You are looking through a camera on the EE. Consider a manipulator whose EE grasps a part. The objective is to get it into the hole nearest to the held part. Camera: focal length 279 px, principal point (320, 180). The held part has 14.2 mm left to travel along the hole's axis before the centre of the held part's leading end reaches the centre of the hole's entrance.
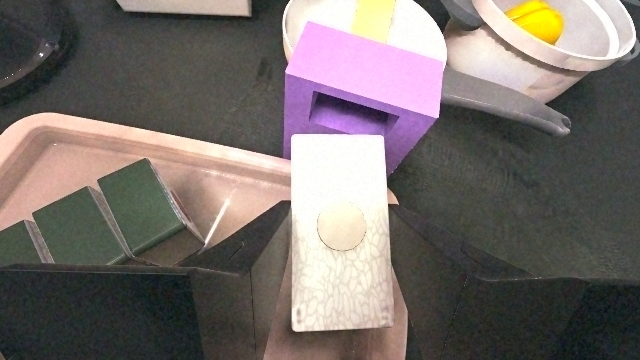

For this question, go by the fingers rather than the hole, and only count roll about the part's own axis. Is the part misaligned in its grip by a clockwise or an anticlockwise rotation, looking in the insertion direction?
Clockwise
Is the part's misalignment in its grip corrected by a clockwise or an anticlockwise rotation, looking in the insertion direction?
Anticlockwise
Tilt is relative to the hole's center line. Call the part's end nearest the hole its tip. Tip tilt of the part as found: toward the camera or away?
As found, the tip is tilted 14° toward the camera.
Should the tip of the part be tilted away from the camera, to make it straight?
Yes
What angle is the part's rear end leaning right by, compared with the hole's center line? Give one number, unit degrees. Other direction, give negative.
16
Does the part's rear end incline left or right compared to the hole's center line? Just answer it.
Right
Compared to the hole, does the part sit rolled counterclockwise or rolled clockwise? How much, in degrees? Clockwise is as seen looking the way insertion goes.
1 deg counterclockwise
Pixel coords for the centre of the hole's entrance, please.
(350, 118)
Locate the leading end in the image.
(334, 142)
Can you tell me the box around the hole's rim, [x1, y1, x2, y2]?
[308, 90, 399, 143]
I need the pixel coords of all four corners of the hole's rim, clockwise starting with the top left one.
(313, 90), (399, 116), (382, 143), (308, 121)
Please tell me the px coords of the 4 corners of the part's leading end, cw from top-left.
(291, 132), (384, 134), (370, 150), (291, 149)
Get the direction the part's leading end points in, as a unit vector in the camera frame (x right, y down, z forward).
[-0.02, -0.98, 0.20]
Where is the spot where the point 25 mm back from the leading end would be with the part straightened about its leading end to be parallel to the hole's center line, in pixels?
(319, 194)
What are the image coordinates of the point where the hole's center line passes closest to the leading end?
(343, 144)
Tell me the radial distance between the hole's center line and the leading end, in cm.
0.4
